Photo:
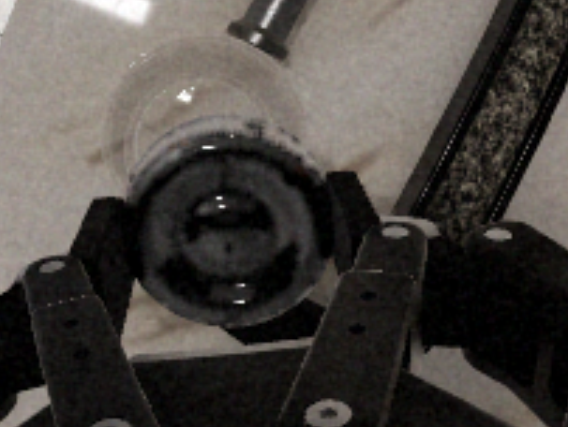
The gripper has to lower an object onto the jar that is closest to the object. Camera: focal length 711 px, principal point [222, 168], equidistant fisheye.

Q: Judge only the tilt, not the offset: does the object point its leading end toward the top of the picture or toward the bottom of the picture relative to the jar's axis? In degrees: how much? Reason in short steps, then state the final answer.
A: Leading end at [228, 214]
10 mm back along its center line: [228, 230]
If it were straight, that would be at [228, 222]
The difference has a component of 8.1 px toward the bottom of the picture
At about 4.09 px/mm, that's 8.1 / 4.09 = 2.0 mm
Its back end leans asin(2.0 / 10) = 12° that way, so its leading end points toward the top of the picture
Answer: 12 degrees up

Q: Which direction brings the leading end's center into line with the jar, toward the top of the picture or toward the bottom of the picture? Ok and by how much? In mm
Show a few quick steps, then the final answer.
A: Leading end at [228, 214], jar at [201, 150]
Gap along the axis ≈ 40.6 mm
Pushed straight on, it lands at [226, 188]
Its miss has a component of 38.7 px toward the bottom of the picture
Scale that way ≈ 3.22 px/mm
Offset = 38.7 / 3.22 = 12.0 mm
Answer: 12.0 mm up

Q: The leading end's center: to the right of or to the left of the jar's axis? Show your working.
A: Leading end at [228, 214], jar at [201, 150]
Gap along the axis ≈ 40.6 mm
Pushed straight on, it lands at [226, 188]
Its miss has a component of 25.0 px to the right
Scale that way ≈ 3.25 px/mm
Offset = 25.0 / 3.25 = 7.7 mm
Answer: Right

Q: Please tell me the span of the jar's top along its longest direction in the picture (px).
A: 156

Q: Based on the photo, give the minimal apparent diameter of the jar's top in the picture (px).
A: 151

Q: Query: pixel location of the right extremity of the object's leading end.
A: [332, 214]

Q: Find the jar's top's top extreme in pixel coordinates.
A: [201, 72]

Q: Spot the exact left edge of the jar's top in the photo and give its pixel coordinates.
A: [123, 150]

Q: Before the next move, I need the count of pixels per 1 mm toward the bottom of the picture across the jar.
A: 3.2

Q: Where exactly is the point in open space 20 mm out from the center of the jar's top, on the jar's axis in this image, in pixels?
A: [199, 157]

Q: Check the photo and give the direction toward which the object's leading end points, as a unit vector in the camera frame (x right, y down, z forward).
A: [0.01, -0.32, 0.95]
